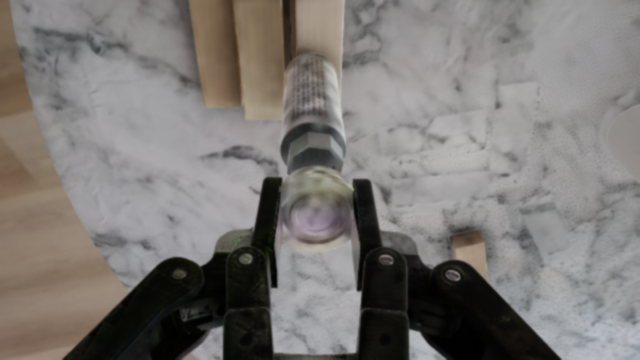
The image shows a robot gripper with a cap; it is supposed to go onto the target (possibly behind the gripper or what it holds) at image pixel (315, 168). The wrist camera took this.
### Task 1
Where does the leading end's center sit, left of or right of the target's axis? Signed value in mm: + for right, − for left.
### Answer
0
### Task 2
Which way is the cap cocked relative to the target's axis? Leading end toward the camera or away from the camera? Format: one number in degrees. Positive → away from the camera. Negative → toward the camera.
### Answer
4
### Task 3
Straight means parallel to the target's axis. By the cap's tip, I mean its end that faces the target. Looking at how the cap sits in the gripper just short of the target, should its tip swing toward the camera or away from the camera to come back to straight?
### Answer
Its tip should swing 4° toward the camera.
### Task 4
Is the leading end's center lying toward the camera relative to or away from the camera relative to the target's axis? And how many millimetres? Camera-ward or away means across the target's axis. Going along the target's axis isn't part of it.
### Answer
3 mm away
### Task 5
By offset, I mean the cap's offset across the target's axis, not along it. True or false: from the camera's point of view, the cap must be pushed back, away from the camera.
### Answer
False
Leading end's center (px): (315, 196)
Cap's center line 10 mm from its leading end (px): (315, 211)
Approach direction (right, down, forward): [-0.03, -0.61, 0.79]
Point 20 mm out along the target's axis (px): (316, 199)
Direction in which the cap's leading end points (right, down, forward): [-0.01, -0.56, 0.83]
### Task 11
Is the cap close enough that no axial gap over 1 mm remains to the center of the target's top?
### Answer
No
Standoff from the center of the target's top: 15 mm
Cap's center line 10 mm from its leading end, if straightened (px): (316, 213)
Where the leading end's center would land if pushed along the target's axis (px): (314, 173)
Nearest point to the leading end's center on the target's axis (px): (316, 191)
